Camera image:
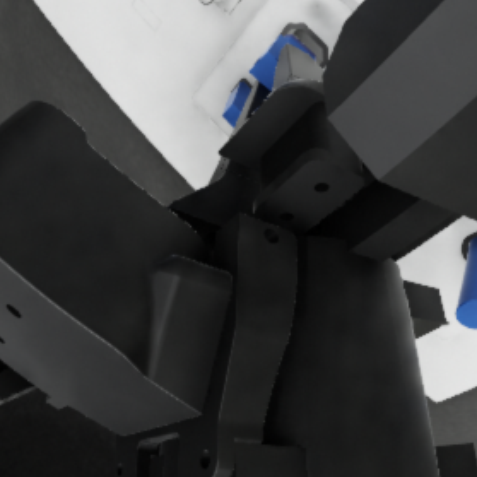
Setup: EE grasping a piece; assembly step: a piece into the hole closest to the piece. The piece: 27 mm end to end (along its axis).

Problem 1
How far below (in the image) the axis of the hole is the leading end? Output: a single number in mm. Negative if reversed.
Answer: 1.0

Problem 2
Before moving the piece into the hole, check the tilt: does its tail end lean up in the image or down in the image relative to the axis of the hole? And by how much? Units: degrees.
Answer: down, 8°

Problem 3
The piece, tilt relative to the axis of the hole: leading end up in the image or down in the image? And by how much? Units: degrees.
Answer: up, 8°
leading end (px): [298, 51]
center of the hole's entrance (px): [304, 47]
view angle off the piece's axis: 28°
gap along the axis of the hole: 3.5 mm
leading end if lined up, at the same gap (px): [301, 49]
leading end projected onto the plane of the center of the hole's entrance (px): [301, 49]
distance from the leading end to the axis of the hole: 1.8 mm
